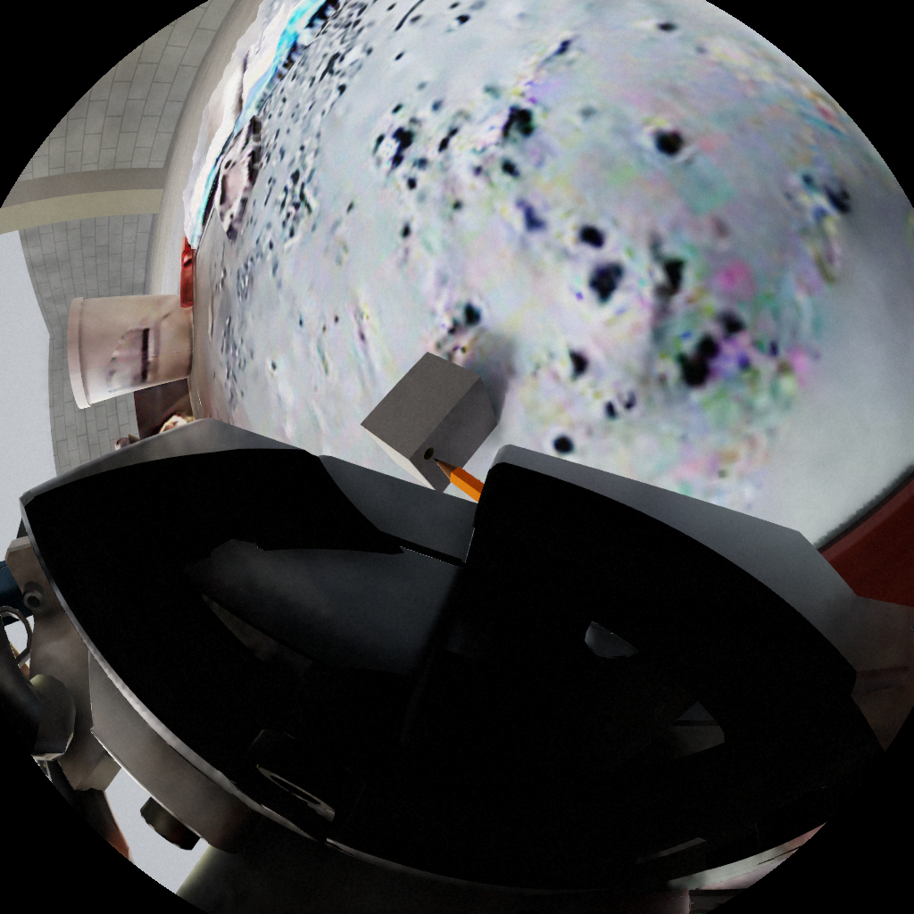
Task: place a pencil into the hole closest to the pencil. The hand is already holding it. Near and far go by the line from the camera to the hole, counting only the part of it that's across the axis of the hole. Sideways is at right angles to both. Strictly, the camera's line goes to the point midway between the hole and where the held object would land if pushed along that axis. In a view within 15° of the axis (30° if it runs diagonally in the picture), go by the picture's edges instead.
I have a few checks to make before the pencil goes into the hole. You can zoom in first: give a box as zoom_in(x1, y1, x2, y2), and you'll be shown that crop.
zoom_in(400, 410, 500, 510)
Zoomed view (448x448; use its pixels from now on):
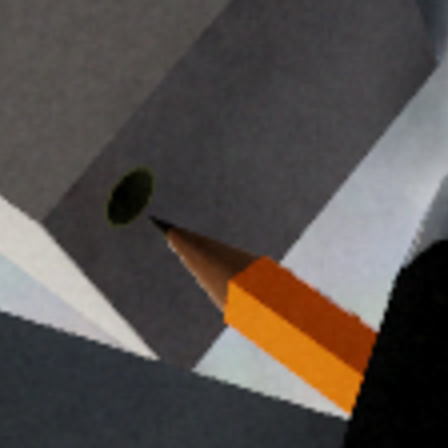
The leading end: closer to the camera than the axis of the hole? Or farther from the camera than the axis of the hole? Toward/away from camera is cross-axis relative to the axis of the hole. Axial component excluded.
farther
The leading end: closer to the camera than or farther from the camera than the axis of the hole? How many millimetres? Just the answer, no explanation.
farther, 5 mm
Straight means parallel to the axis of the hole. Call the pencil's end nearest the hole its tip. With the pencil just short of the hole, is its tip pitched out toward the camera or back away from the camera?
Back away from the camera
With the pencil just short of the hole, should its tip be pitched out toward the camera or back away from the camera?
Out toward the camera
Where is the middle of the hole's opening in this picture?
(130, 197)
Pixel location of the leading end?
(150, 217)
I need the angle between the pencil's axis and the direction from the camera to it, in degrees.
43.1 deg
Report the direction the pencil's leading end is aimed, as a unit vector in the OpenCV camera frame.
[-0.60, -0.40, 0.69]
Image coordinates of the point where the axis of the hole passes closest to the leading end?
(131, 198)
